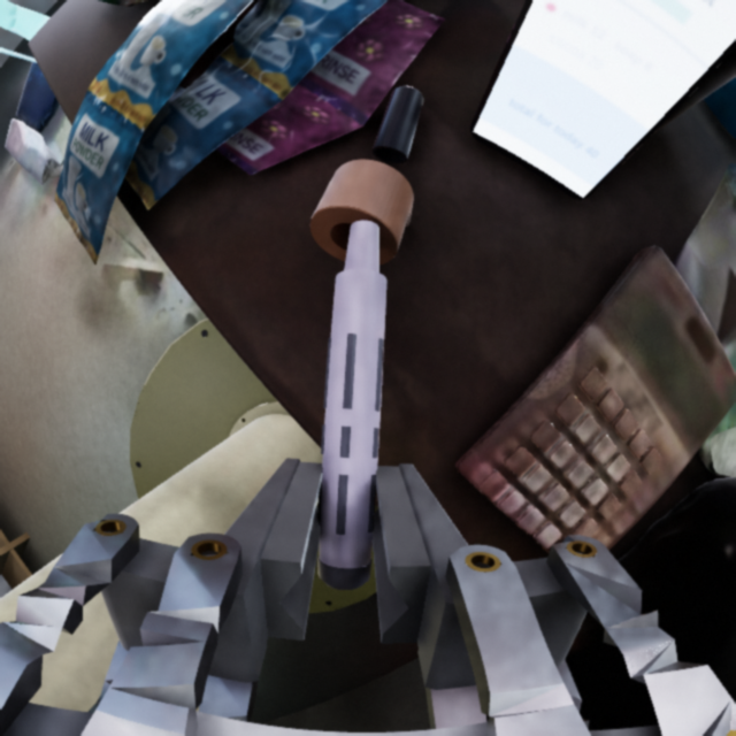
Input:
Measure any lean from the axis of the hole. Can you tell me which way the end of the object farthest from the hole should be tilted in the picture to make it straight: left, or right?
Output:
Left
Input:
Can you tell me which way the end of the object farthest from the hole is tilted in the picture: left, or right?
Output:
Right
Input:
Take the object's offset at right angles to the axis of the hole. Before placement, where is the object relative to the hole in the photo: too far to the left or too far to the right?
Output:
It's too far to the right.
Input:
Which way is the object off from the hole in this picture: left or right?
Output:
right
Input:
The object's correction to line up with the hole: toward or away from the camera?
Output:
Away
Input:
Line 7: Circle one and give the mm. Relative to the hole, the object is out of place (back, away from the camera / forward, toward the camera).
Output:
Forward, toward the camera, 11.7 mm
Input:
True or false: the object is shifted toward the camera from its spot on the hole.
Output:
True
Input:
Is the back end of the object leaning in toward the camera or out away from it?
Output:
away
